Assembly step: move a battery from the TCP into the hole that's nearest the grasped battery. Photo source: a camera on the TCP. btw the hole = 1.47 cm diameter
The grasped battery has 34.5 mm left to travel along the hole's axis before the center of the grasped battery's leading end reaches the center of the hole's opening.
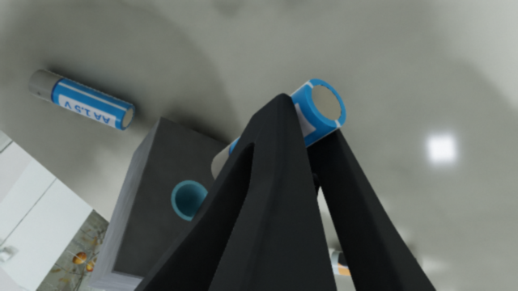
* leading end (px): (226, 172)
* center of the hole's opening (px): (191, 200)
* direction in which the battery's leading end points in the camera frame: [-0.56, 0.41, 0.72]
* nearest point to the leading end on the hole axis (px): (231, 171)
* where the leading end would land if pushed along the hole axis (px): (187, 201)
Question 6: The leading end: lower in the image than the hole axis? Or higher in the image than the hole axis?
lower
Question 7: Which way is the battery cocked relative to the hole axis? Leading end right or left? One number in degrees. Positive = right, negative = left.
-0.4
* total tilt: 0.5°
